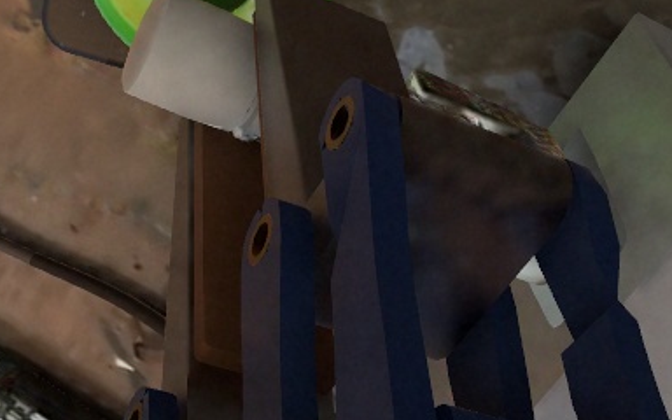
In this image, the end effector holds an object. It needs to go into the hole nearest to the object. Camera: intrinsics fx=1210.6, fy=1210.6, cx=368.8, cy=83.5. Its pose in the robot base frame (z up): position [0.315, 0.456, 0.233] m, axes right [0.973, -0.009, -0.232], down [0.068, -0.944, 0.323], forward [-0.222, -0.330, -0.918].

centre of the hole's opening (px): [564, 229]
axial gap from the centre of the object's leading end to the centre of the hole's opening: 1 mm
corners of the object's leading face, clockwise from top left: [557, 134], [604, 204], [547, 293], [506, 215]

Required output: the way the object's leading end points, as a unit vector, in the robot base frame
[0.80, -0.47, -0.37]

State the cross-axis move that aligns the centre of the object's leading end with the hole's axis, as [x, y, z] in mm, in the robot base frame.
[1.7, -1.0, 4.3]
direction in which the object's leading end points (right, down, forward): [0.87, 0.38, 0.32]

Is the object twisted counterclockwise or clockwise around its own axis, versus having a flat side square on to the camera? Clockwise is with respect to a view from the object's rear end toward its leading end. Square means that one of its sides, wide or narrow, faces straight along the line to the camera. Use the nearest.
clockwise

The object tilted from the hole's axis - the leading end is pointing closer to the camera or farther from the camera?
closer

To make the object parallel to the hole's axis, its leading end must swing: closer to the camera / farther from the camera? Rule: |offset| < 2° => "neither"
farther
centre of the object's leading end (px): [552, 210]

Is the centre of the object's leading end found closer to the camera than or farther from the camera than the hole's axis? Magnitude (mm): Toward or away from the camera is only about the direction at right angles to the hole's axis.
4 mm farther

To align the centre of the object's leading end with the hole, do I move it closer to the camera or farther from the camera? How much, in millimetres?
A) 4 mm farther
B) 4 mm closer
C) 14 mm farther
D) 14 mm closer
B

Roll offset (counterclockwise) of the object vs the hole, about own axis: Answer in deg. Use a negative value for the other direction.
7

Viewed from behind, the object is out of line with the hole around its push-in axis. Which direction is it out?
Counterclockwise
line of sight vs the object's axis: 61°
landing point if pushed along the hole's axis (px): [556, 212]
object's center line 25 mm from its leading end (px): [427, 158]

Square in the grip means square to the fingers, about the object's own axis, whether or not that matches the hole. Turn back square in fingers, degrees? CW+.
+13°

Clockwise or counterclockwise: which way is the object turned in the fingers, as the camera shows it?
counterclockwise
